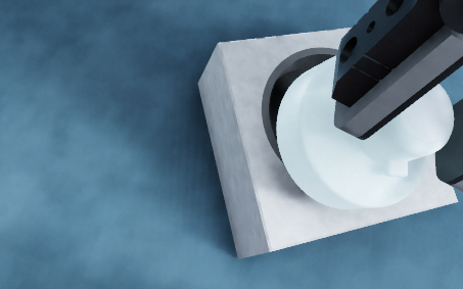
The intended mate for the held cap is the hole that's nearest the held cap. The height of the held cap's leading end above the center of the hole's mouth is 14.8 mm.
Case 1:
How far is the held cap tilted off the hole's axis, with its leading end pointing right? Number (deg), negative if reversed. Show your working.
Leading end at [341, 135]
30 mm back along its center line: [409, 115]
If it were straight, that would be at [394, 101]
The difference has a component of 14.3 px right
At about 3.76 px/mm, that's 14.3 / 3.76 = 3.8 mm
Its tail end leans asin(3.8 / 30) = 7° that way, so its leading end points left
Answer: -7

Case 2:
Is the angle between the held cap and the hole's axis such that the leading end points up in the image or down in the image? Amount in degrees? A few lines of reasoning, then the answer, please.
Leading end at [341, 135]
30 mm back along its center line: [409, 115]
If it were straight, that would be at [394, 101]
The difference has a component of 12.4 px down in the image
At about 3.99 px/mm, that's 12.4 / 3.99 = 3.1 mm
Its tail end leans asin(3.1 / 30) = 6° that way, so its leading end points up in the image
Answer: 6° up

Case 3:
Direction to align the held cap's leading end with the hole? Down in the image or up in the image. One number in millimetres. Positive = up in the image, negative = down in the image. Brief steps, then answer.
Leading end at [341, 135], hole at [333, 115]
Gap along the axis ≈ 14.8 mm
Pushed straight in, it lands at [321, 147]
Its miss has a component of 33.3 px down in the image
Scale that way ≈ 3.01 px/mm
Offset = 33.3 / 3.01 = 11.1 mm
Answer: 11.1

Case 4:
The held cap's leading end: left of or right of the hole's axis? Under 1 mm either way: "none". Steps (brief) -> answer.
Leading end at [341, 135], hole at [333, 115]
Gap along the axis ≈ 14.8 mm
Pushed straight in, it lands at [321, 147]
Its miss has a component of 13.8 px left
Scale that way ≈ 2.91 px/mm
Offset = 13.8 / 2.91 = 4.7 mm
Answer: Left

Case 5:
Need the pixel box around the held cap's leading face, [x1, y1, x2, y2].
[275, 65, 400, 209]

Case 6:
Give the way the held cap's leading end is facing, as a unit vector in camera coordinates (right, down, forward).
[-0.39, 0.23, 0.89]
